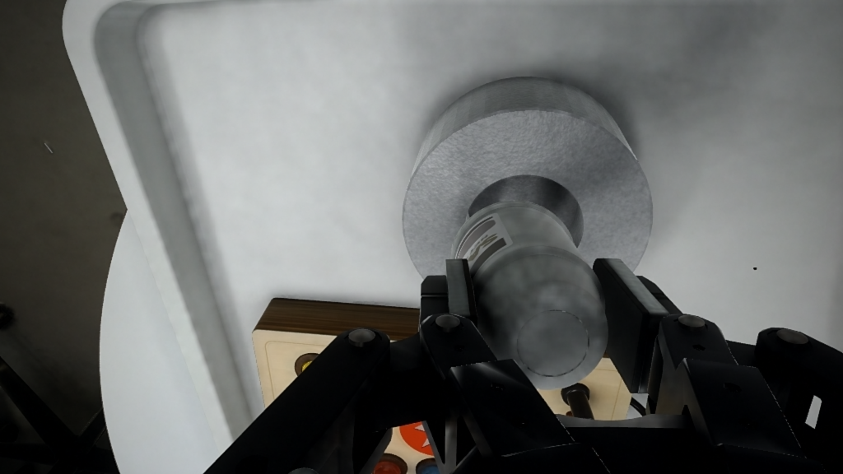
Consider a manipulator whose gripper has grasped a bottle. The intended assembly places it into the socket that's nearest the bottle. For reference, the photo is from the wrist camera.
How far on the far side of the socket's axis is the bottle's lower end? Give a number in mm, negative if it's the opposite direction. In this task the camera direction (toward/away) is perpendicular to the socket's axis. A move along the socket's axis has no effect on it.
-2
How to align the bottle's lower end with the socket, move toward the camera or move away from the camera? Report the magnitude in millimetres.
2 mm away
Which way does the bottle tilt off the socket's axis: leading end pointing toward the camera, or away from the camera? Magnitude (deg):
15 degrees away
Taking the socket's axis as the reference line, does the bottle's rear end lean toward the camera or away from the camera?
toward
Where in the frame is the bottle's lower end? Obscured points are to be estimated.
(512, 261)
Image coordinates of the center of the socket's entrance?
(523, 228)
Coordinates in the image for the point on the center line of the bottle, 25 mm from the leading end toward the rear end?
(523, 284)
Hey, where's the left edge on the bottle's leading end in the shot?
(449, 267)
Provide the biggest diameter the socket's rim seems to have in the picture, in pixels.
119
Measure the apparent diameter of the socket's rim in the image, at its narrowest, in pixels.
102
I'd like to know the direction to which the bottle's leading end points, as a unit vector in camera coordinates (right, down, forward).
[0.01, -0.24, 0.97]
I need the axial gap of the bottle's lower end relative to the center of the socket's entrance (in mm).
27
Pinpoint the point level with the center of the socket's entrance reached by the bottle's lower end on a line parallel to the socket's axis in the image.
(510, 225)
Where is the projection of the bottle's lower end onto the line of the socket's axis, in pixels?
(526, 264)
